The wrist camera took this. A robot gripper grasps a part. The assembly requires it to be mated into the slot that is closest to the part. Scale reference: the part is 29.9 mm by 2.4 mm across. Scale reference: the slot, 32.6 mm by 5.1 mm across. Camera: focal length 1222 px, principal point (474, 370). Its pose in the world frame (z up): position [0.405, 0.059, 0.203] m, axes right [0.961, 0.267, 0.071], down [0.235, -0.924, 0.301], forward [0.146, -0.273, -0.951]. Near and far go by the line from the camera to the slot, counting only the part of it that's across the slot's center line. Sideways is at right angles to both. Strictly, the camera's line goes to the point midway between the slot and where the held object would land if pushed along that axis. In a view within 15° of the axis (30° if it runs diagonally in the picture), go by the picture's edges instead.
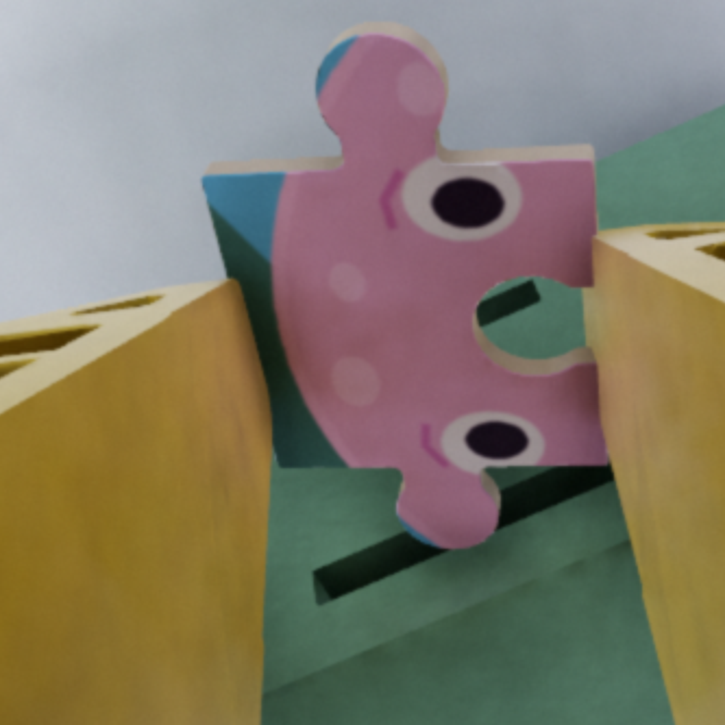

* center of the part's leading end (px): (454, 541)
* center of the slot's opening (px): (463, 524)
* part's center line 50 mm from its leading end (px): (373, 37)
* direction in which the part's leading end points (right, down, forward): [0.10, 0.79, 0.60]
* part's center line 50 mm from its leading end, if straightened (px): (197, 87)
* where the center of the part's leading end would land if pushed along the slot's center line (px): (463, 558)
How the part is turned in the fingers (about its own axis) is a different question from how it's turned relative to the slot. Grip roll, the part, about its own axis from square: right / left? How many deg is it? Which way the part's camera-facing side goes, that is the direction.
left, 10°
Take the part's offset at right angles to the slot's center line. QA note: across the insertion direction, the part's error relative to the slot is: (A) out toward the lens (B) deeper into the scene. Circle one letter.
A
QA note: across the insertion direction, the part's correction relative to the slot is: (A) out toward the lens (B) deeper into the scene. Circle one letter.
B
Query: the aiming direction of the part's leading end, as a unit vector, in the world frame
[0.37, -0.87, -0.32]
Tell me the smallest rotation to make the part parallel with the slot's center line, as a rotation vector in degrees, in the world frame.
[2, -4, 14]
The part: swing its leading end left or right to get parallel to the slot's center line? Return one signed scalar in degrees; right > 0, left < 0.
14
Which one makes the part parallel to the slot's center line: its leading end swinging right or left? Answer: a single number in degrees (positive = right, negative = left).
14
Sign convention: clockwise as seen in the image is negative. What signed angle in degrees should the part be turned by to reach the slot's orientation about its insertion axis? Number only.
17
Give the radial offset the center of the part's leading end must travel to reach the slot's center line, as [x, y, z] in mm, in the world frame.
[-0.2, 1.6, -4.1]
